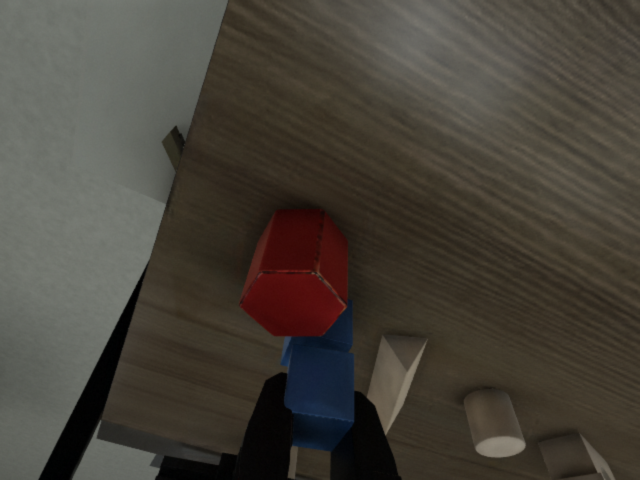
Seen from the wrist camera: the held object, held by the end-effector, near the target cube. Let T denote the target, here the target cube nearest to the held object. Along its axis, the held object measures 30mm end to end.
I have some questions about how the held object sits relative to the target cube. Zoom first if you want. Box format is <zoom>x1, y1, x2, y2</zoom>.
<zoom>220, 290, 410, 480</zoom>
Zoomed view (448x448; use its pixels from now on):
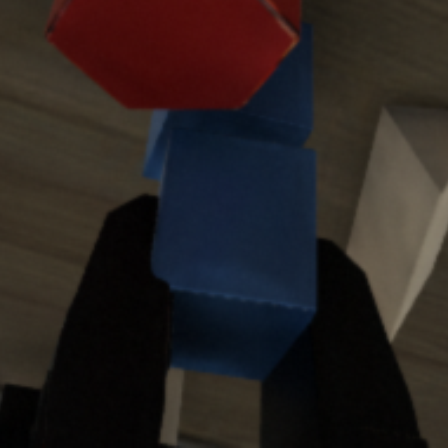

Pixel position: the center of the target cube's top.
x=223, y=154

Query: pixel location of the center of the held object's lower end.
x=232, y=179

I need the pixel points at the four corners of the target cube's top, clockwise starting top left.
x=173, y=95, x=314, y=129, x=268, y=206, x=140, y=177

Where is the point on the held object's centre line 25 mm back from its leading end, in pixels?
x=221, y=309

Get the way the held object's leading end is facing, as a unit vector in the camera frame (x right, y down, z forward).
[0.07, -0.62, 0.78]

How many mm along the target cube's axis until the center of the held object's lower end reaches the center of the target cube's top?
11 mm

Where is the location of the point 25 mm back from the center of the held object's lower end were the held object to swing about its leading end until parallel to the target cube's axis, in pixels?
x=222, y=309

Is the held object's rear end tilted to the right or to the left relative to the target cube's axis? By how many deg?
0°

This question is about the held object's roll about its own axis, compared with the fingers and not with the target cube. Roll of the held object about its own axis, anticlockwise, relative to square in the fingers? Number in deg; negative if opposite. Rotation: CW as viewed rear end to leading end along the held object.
7

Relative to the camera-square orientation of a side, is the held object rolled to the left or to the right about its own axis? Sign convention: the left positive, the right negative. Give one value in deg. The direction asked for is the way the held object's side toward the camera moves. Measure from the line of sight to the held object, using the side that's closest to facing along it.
-7

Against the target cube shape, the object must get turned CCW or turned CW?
CW

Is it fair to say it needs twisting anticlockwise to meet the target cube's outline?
No

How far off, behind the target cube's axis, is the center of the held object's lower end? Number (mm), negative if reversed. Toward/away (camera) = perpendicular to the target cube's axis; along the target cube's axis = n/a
-9

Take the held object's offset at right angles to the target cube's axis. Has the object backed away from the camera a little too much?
No
